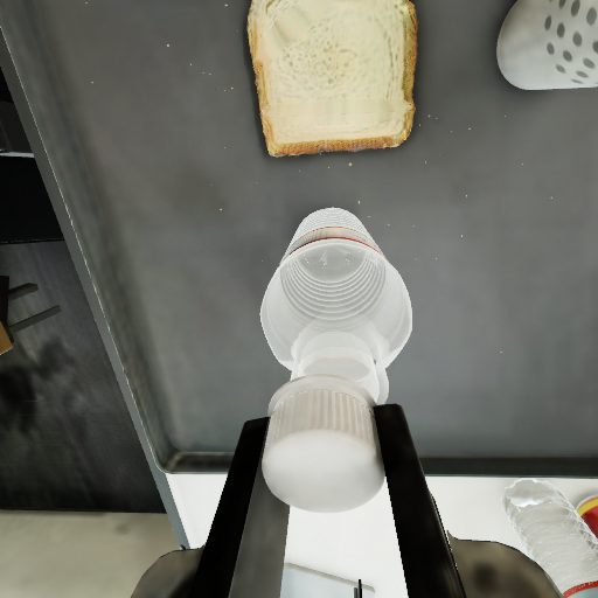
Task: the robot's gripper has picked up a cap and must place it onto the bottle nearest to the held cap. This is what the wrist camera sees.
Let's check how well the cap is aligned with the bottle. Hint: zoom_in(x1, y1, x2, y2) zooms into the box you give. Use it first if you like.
zoom_in(240, 320, 460, 540)
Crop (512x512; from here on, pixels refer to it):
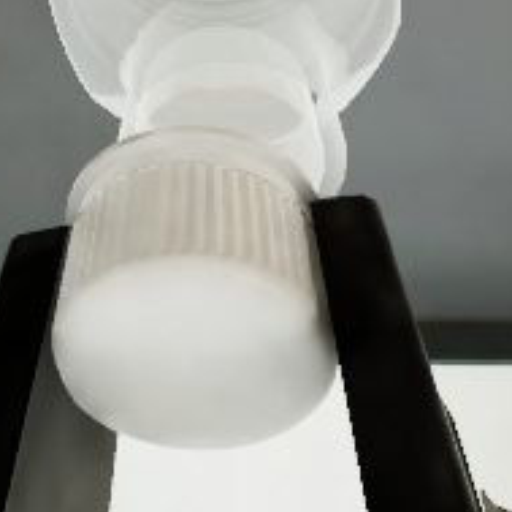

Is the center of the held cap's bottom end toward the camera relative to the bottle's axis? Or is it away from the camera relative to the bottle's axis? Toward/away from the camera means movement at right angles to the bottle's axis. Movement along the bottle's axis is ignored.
away

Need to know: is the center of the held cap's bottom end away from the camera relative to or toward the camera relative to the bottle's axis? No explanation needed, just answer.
away

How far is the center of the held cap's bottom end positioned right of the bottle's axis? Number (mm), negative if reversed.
-3.7

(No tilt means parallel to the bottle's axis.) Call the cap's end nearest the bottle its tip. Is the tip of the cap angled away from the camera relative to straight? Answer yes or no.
no

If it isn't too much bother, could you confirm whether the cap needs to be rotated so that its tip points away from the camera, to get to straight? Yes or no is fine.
Yes

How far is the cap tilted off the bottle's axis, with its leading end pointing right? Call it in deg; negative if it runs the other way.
-1
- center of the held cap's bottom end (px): (193, 223)
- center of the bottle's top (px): (226, 166)
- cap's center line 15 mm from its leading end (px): (192, 355)
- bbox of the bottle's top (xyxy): [130, 83, 325, 241]
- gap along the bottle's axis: 7.2 mm
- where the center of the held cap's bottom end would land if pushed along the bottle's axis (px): (194, 178)
